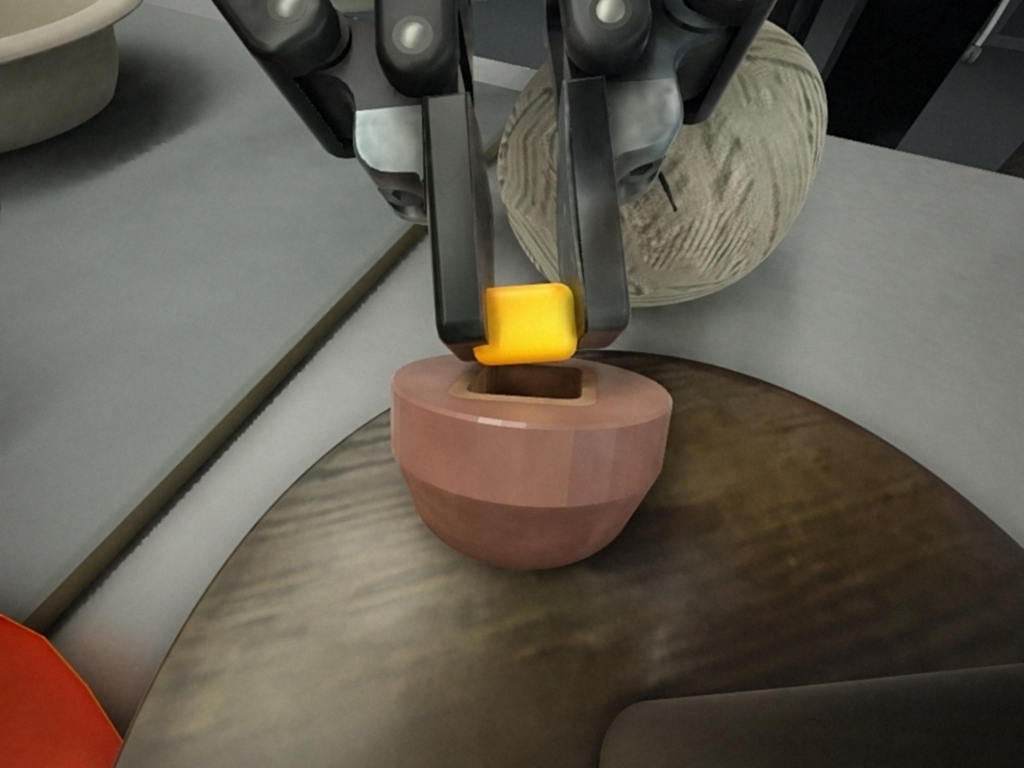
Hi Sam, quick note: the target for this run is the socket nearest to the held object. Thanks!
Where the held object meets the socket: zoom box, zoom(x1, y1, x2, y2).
zoom(380, 220, 630, 470)
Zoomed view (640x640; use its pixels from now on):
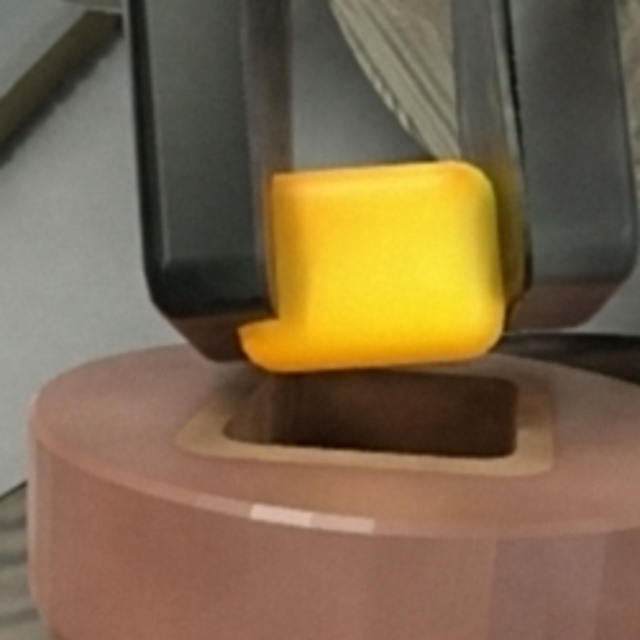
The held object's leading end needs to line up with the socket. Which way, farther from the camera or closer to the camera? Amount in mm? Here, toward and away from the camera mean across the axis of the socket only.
closer, 0.1 mm
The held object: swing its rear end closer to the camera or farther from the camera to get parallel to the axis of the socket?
closer
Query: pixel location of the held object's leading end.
[391, 353]
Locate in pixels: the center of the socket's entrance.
[385, 405]
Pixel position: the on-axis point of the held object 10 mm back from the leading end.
[379, 204]
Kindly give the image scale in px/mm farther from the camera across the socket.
3.5
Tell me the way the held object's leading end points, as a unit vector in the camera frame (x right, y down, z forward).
[0.09, 0.98, 0.17]
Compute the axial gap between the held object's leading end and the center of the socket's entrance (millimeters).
3.6 mm
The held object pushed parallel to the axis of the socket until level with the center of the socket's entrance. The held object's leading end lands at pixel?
[387, 405]
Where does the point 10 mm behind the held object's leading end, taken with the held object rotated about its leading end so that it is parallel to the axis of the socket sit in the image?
[402, 204]
